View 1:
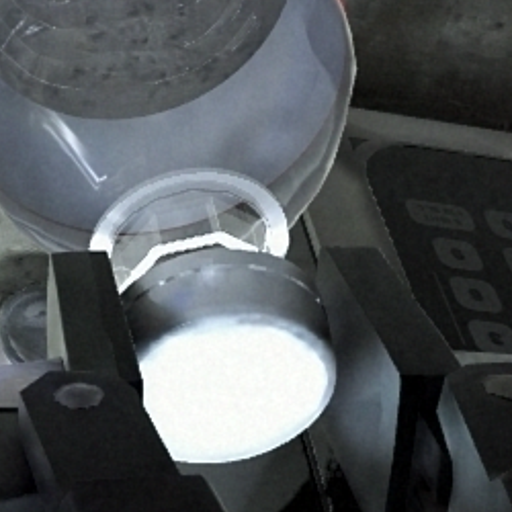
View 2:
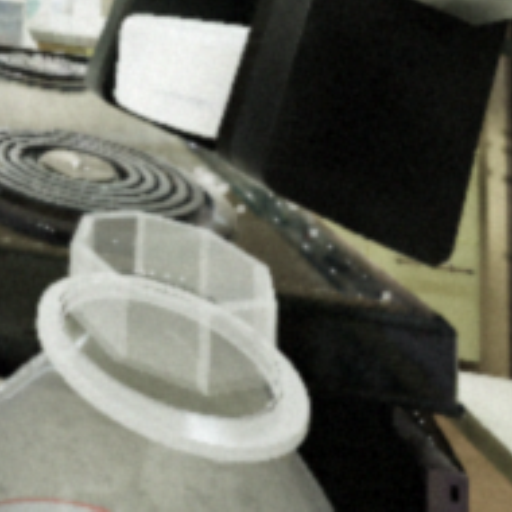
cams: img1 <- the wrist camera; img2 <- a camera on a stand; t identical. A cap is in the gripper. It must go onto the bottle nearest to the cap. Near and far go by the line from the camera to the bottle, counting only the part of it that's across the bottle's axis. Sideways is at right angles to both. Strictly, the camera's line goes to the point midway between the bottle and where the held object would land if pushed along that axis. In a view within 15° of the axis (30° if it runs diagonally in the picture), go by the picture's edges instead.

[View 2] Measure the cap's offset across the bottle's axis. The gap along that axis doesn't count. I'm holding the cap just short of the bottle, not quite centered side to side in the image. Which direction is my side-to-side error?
Rightward.
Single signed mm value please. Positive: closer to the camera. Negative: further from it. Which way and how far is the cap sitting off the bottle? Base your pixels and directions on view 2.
-6.1
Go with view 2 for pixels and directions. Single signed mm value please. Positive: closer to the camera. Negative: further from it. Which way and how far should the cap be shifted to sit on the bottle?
6.1
